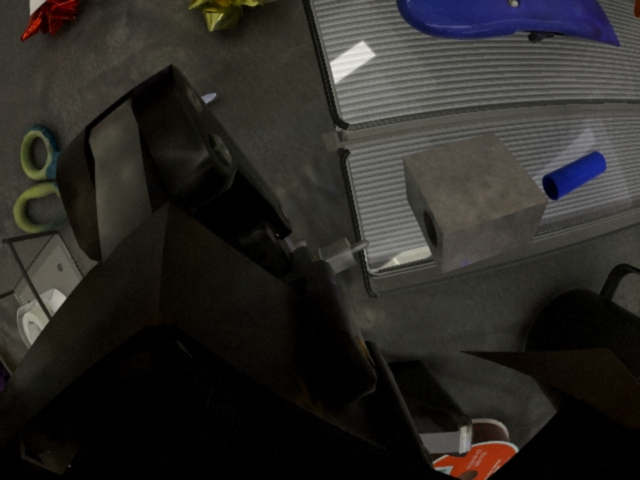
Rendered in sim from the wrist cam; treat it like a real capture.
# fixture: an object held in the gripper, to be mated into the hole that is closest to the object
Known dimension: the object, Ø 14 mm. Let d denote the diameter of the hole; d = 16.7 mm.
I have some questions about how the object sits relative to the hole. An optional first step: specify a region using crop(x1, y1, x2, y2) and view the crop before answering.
crop(310, 150, 480, 320)
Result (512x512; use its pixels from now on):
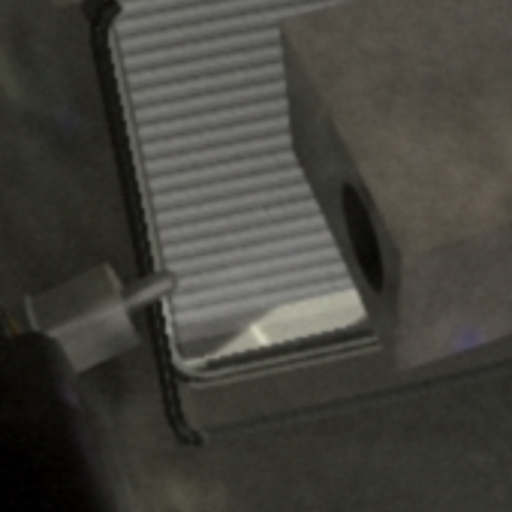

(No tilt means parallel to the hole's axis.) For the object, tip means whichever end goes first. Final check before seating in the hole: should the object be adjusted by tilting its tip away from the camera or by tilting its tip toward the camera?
It should be adjusted by tilting its tip 4° away from the camera.

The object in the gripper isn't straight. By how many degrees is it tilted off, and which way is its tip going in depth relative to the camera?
4°, tip toward the camera

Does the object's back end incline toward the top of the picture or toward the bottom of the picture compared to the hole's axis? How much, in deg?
9° down

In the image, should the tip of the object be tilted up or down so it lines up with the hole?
down

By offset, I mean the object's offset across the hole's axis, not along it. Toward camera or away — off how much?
3.0 mm toward the camera.
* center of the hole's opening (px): (362, 237)
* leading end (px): (177, 276)
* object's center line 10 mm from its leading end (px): (113, 307)
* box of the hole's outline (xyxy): [341, 182, 383, 292]
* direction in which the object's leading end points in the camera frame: [0.88, -0.44, -0.18]
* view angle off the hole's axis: 77°
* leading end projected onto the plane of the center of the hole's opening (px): (361, 219)
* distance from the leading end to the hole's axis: 3.9 mm
